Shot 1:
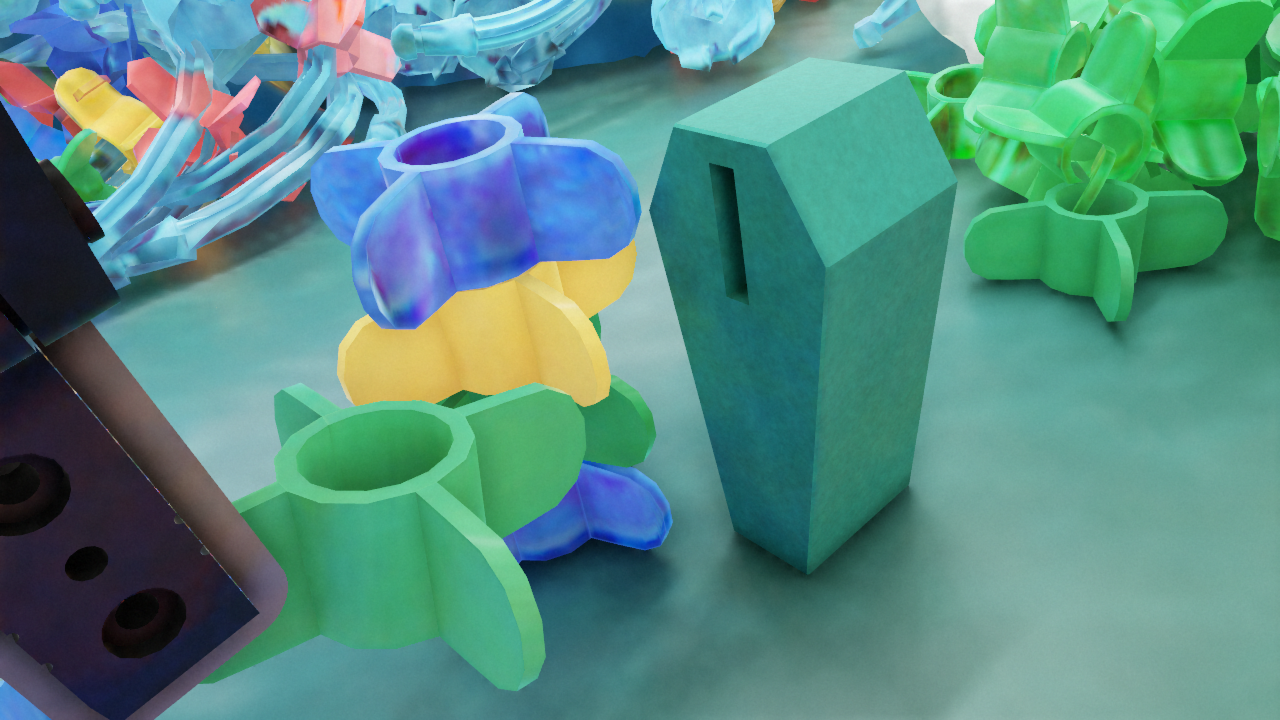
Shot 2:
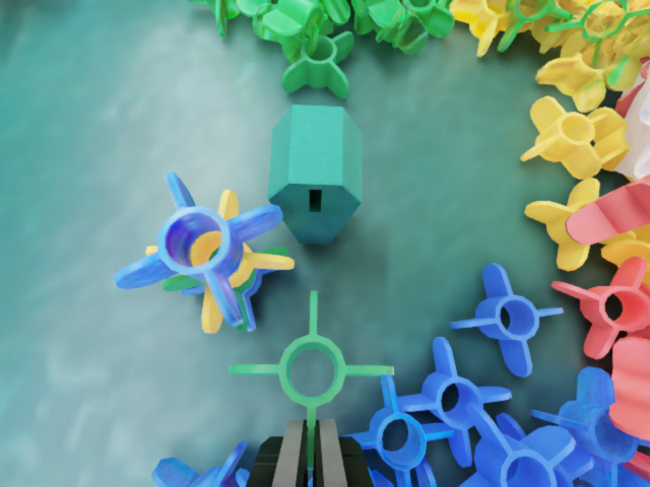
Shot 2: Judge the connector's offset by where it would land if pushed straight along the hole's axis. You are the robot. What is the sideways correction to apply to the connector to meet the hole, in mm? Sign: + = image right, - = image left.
-0.7 mm
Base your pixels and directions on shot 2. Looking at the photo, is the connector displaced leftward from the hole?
No
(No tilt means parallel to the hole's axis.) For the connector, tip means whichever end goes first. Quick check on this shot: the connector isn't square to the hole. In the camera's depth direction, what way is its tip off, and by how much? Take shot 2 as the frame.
Away from the camera, 10°
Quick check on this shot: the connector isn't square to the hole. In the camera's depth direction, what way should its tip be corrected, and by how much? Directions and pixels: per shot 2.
Toward the camera, 10°
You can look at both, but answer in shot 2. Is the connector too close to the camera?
No.
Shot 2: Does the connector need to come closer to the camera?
Yes.
